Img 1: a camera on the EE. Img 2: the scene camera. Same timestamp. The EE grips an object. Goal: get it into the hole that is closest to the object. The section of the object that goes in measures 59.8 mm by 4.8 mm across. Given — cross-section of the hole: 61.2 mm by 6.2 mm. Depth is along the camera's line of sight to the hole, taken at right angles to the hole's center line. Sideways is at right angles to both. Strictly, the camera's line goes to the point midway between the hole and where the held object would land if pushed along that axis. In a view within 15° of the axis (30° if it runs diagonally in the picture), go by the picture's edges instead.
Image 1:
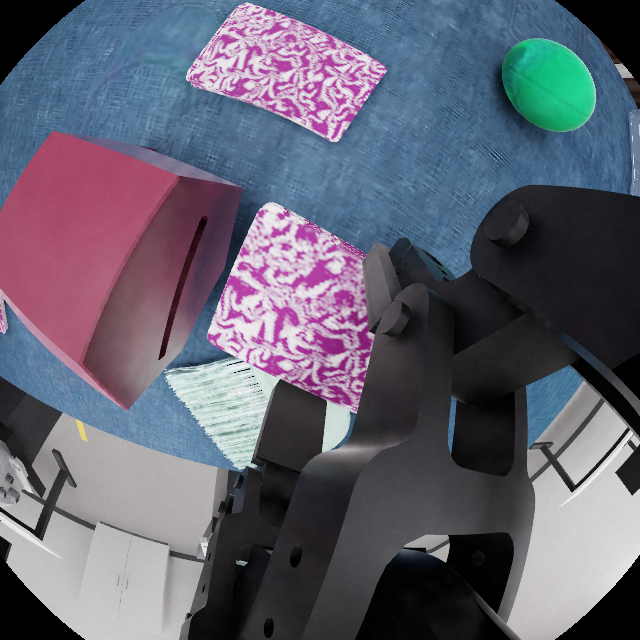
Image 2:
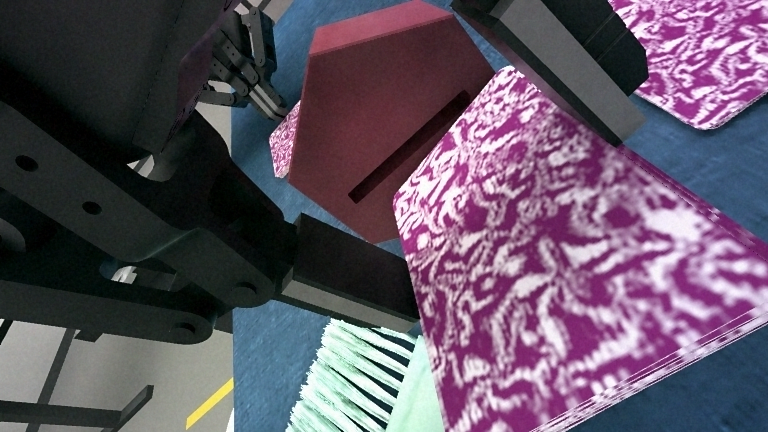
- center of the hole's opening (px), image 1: (177, 296)
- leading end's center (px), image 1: (227, 279)
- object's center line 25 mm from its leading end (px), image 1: (294, 314)
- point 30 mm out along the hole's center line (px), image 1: (249, 335)
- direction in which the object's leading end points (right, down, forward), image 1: [-0.87, -0.46, -0.19]
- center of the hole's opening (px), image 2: (405, 150)
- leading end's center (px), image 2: (445, 141)
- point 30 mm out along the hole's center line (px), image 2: (420, 190)
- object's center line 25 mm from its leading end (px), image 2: (468, 180)
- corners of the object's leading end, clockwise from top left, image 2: (499, 66), (509, 74), (401, 203), (391, 198)
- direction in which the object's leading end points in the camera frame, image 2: [-0.12, -0.60, 0.79]
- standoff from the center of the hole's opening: 15 mm
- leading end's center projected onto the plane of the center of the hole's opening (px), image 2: (435, 125)
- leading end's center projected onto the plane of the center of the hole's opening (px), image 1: (189, 259)
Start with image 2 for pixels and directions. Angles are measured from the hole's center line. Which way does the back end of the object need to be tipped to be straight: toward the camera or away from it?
The back end needs to be tipped toward the camera.
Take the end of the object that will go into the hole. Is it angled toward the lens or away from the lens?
Toward the lens
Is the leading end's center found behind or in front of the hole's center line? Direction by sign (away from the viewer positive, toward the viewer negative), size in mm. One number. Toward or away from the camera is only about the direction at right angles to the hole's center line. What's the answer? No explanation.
-4
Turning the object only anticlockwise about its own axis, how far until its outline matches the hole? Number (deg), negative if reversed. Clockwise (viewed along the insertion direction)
-12
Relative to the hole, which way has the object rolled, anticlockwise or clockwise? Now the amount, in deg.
12° anticlockwise
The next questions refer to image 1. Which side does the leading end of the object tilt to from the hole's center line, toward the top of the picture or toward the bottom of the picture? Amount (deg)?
0°
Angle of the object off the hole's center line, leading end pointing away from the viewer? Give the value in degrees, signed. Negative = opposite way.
-3
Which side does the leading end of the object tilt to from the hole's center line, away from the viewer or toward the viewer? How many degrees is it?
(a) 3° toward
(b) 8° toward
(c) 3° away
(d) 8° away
a
